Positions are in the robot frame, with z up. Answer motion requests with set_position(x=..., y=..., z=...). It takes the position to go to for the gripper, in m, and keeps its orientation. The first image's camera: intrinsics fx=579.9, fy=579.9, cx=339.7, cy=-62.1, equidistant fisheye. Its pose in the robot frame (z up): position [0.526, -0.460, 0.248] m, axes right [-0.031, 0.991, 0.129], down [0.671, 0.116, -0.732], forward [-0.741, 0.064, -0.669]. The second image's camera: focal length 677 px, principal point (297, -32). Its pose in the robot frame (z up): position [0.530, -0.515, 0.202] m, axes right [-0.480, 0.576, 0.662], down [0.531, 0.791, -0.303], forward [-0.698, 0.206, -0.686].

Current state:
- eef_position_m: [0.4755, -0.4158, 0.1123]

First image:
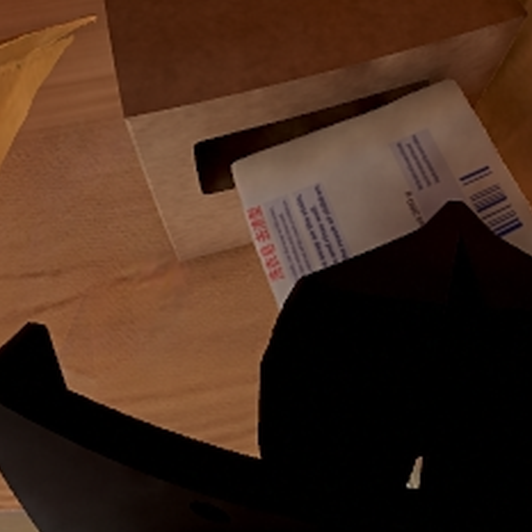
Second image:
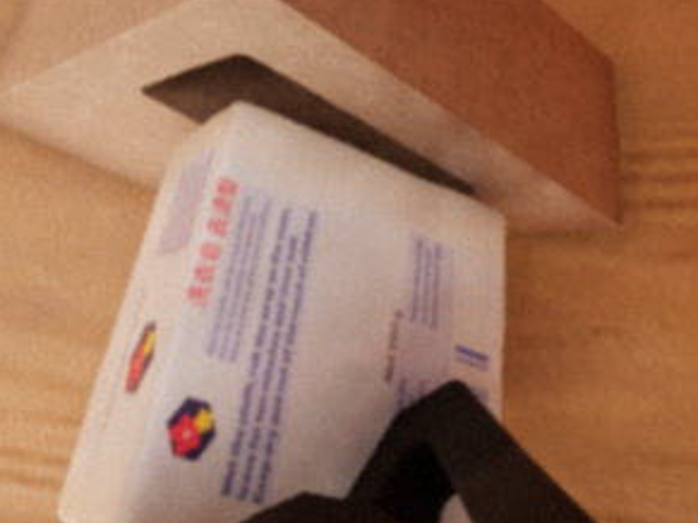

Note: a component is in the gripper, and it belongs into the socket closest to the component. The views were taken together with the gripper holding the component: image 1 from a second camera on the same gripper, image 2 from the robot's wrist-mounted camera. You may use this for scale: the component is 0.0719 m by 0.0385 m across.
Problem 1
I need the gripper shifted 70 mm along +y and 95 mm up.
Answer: set_position(x=0.4755, y=-0.3458, z=0.2073)
